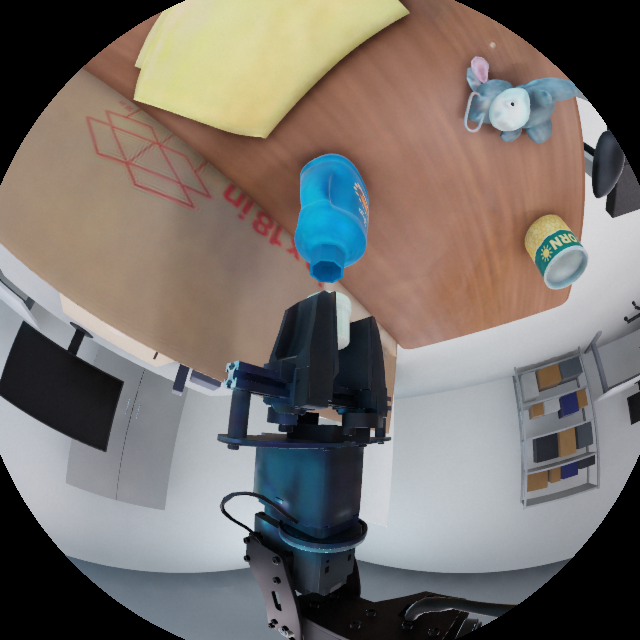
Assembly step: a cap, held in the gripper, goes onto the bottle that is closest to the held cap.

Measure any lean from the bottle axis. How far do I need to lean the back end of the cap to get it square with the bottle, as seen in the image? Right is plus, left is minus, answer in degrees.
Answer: -7.4°
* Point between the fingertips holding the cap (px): [337, 316]
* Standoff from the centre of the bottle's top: 19 mm
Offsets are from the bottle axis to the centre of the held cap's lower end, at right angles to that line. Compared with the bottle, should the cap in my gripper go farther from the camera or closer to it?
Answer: It should go closer to the camera.
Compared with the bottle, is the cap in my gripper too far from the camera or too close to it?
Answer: It's too far from the camera.
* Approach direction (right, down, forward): [0.10, -0.84, 0.53]
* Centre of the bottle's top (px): [326, 271]
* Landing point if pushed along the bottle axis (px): [329, 278]
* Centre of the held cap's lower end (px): [327, 304]
